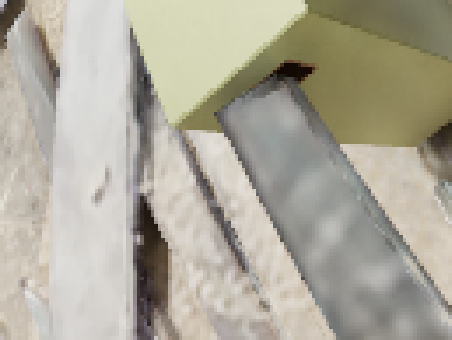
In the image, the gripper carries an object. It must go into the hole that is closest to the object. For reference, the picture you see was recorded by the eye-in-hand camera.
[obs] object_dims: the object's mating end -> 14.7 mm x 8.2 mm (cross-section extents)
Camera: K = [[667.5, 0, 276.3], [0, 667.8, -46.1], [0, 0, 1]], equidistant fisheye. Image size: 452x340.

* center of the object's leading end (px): (252, 93)
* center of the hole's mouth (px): (270, 90)
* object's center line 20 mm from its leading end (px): (312, 190)
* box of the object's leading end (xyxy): [212, 65, 292, 118]
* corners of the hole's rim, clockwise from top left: (224, 112), (286, 61), (316, 68), (256, 117)
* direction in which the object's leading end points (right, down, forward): [-0.49, -0.70, 0.53]
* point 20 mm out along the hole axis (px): (319, 188)
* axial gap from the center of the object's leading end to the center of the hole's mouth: 0.7 mm
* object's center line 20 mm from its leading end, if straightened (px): (302, 194)
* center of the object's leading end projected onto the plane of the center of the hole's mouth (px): (251, 90)
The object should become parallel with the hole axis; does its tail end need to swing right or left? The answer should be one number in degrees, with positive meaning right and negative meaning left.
-4.9
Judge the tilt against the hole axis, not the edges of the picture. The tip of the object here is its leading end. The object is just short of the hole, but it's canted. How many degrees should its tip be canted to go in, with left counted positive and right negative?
-4.9°
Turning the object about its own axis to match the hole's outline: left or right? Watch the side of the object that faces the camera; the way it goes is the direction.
left
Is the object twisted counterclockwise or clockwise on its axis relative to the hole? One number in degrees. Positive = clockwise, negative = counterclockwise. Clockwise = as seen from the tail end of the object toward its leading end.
9.9
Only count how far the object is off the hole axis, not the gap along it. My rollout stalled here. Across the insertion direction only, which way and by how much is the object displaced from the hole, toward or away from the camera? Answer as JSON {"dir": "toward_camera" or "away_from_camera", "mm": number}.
{"dir": "toward_camera", "mm": 3.6}
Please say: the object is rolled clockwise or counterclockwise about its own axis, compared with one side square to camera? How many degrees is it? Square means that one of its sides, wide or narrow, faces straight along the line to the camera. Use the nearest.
19.3 deg counterclockwise
